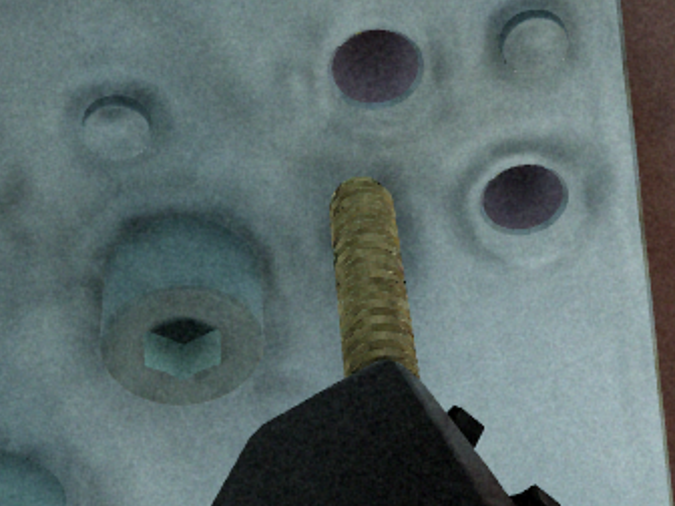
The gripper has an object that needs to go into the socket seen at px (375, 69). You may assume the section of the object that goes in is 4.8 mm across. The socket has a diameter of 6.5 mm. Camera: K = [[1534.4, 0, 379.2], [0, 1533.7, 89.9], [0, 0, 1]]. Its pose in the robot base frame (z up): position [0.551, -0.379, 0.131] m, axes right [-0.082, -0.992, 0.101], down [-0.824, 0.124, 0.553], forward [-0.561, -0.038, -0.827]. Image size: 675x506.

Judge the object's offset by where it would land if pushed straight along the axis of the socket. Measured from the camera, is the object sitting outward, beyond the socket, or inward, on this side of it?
Outward

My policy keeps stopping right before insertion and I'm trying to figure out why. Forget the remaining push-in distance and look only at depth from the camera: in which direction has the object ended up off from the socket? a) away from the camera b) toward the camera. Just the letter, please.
a

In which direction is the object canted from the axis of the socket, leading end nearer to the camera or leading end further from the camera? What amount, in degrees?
further, 2°

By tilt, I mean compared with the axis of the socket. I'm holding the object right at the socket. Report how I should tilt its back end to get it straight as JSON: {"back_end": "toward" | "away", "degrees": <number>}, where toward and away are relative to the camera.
{"back_end": "away", "degrees": 2}

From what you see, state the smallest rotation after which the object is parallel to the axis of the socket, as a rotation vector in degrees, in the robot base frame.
[1, -2, 0]

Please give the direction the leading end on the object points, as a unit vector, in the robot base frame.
[-0.03, -0.02, -1.00]

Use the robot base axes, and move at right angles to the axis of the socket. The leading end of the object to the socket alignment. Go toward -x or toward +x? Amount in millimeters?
+x, 8.8 mm

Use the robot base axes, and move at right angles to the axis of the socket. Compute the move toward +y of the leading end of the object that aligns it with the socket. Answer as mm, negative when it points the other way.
-2.3

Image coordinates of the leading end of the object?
x=360, y=195

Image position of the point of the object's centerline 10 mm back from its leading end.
x=370, y=278

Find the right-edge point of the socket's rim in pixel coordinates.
x=419, y=62

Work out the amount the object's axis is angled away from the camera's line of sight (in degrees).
36°

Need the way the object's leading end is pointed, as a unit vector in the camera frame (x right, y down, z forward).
[-0.08, -0.53, 0.84]

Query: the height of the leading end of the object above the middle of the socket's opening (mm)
3.6 mm

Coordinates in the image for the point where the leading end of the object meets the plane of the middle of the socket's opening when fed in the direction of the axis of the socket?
x=356, y=166

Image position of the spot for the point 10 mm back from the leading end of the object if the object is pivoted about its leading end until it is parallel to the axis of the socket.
x=373, y=281
